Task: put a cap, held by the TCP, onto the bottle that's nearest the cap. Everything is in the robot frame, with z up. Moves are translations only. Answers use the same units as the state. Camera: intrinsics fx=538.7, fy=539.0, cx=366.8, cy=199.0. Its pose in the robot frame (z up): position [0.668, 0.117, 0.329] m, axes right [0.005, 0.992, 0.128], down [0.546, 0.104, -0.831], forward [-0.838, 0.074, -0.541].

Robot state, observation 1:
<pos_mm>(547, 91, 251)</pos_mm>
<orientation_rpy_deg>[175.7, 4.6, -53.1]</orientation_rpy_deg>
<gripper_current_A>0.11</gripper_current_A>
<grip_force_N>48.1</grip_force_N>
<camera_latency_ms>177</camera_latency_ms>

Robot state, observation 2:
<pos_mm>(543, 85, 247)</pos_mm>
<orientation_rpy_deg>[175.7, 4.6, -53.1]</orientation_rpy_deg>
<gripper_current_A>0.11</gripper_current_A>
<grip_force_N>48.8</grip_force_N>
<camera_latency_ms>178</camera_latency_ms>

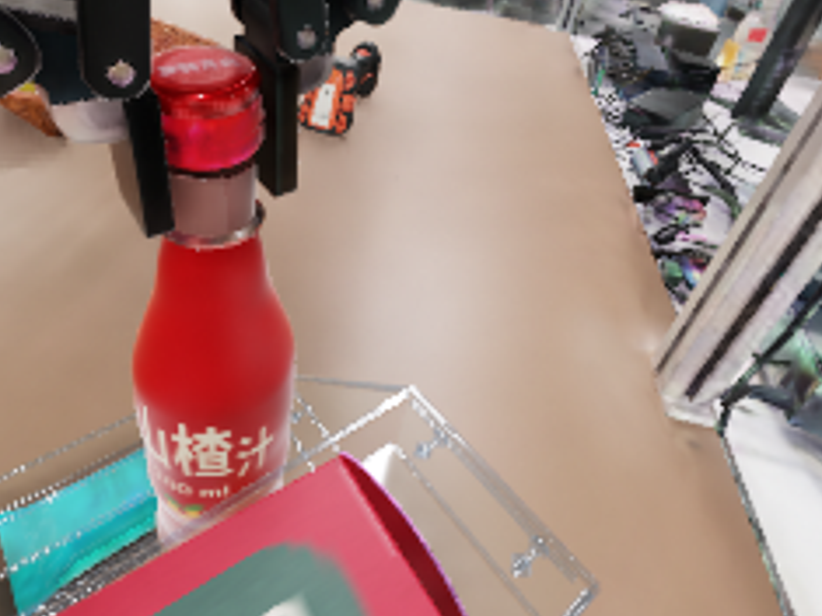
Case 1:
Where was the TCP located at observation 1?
(547, 91, 251)
